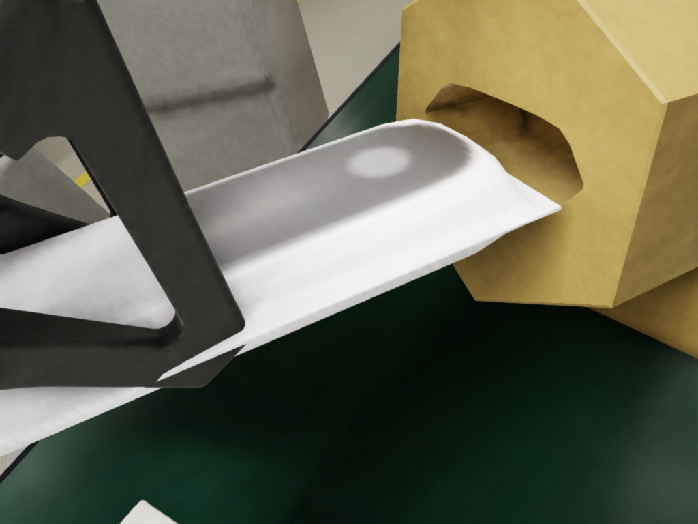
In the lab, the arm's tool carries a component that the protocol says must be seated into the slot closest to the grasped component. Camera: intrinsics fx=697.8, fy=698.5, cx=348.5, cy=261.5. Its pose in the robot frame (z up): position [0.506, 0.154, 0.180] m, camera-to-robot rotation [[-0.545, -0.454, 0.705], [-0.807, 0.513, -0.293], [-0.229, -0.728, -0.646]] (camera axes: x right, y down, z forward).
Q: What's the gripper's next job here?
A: Tilt the component's rear end 4° toward the top of the picture and 9° toward the viewer, pivoting on its leading end. Move the component 3.4 mm toward the top of the picture. Then push it straight in.

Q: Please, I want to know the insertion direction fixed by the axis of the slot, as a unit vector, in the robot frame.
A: [0.00, -0.96, -0.28]

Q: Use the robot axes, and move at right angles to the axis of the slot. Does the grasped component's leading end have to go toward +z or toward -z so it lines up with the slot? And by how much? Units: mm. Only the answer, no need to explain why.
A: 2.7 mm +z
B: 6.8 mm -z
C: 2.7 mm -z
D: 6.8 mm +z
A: A

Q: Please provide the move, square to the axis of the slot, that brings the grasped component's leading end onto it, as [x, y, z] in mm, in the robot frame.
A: [2.0, -0.8, 2.7]

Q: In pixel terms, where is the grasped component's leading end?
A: (486, 161)

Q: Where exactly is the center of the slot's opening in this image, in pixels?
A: (495, 144)

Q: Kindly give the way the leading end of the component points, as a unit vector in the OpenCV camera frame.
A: [0.88, -0.36, 0.30]

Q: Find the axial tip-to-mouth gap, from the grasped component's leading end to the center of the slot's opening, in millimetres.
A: 4.3

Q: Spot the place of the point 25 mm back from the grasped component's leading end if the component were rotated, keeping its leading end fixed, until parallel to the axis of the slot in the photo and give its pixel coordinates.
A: (405, 185)

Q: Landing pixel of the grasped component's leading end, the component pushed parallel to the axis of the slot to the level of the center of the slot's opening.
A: (499, 157)
